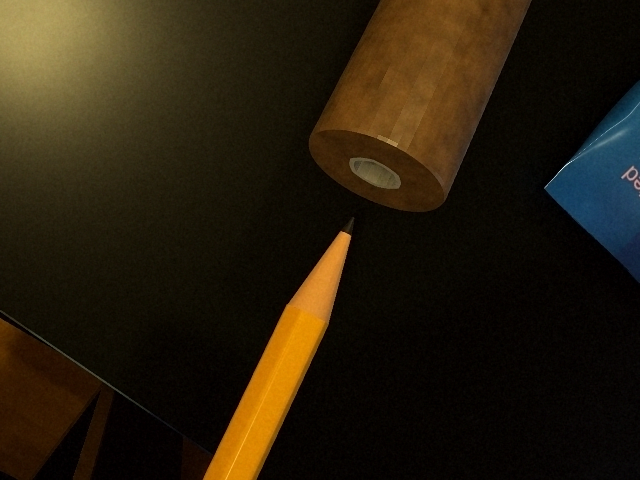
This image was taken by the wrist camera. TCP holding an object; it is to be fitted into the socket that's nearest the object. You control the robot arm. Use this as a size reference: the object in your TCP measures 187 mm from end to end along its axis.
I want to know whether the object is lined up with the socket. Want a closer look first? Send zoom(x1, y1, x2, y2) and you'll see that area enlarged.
zoom(240, 50, 530, 340)
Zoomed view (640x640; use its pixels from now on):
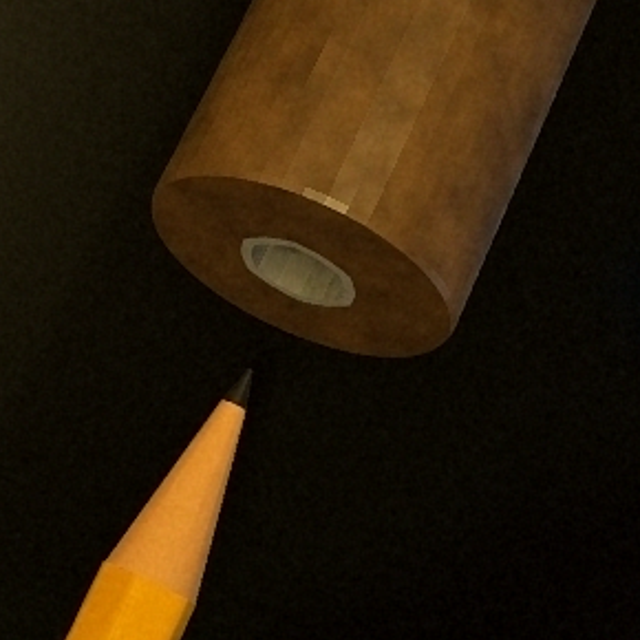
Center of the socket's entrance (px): (297, 272)
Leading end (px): (250, 369)
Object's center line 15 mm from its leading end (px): (161, 557)
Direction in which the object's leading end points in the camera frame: [0.43, -0.89, 0.16]
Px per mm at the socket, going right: 13.0
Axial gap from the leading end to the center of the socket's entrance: 10.2 mm
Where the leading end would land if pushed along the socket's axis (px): (306, 252)

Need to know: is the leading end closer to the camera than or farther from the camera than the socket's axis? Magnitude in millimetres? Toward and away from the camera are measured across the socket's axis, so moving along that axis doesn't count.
Closer, 4.1 mm

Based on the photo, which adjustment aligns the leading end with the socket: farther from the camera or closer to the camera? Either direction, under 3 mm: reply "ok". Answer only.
Farther

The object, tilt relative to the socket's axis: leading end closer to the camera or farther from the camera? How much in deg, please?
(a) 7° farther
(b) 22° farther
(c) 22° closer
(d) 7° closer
d

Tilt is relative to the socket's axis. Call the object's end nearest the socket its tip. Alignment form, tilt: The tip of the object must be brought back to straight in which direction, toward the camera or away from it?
The tip must be brought back 7° away from the camera.
